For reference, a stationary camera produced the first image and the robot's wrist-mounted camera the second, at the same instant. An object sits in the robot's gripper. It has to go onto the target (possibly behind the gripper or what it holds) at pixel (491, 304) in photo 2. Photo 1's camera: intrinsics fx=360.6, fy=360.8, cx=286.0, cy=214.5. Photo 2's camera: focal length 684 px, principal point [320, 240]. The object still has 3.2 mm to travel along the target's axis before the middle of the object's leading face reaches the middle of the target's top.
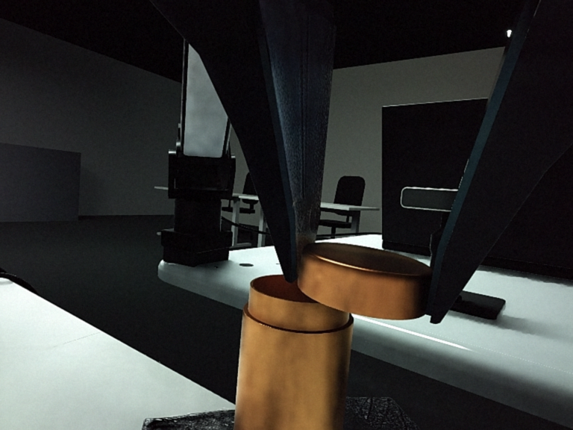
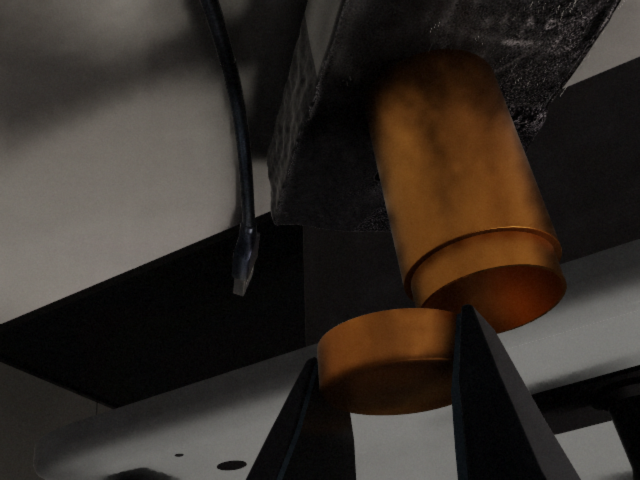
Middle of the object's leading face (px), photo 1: [360, 294]
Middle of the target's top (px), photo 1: [300, 286]
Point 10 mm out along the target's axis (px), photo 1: [303, 253]
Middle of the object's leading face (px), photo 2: [397, 343]
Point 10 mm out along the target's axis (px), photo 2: [504, 349]
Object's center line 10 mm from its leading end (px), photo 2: [403, 389]
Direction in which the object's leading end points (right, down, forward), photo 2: [-0.06, -0.85, 0.53]
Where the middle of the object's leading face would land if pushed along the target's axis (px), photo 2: [394, 329]
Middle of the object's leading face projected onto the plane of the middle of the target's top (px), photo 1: [359, 306]

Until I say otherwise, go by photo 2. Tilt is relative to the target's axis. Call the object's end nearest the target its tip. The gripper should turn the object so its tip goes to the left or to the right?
So the tip goes to the left.

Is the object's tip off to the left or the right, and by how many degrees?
The right, 3.9°

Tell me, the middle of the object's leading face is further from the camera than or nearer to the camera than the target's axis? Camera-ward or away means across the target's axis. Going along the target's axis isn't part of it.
Further

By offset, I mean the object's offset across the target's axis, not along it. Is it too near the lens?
No

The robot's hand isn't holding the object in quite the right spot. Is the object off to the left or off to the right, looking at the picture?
It's off to the left.

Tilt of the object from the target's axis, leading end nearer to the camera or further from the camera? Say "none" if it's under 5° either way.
none
